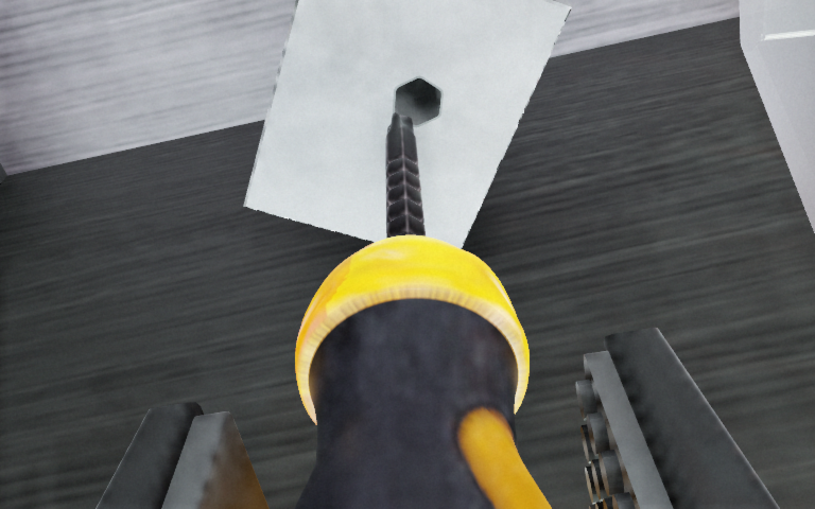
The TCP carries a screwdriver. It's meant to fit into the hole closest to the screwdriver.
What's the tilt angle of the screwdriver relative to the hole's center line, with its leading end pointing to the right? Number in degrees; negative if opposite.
-1

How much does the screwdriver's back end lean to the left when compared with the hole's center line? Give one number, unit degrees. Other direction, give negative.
-1

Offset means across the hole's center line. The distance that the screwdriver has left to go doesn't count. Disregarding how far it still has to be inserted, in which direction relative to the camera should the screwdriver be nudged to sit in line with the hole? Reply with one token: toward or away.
away

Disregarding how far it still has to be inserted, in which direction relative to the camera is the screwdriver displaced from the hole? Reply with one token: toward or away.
toward

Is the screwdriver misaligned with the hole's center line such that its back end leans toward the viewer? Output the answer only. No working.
yes

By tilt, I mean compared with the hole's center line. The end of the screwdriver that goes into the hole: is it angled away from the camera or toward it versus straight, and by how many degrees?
Away from the camera, 3°

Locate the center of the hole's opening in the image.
[417, 102]

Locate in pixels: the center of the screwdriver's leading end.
[399, 116]

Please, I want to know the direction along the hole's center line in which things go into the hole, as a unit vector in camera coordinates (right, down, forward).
[-0.02, -0.56, 0.83]

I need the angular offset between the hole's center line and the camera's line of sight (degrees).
23°

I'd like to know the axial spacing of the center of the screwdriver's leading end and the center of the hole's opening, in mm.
22.6 mm

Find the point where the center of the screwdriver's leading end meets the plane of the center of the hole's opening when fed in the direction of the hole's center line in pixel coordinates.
[398, 75]

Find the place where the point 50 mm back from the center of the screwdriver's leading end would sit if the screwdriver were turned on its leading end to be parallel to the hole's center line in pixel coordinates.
[402, 259]
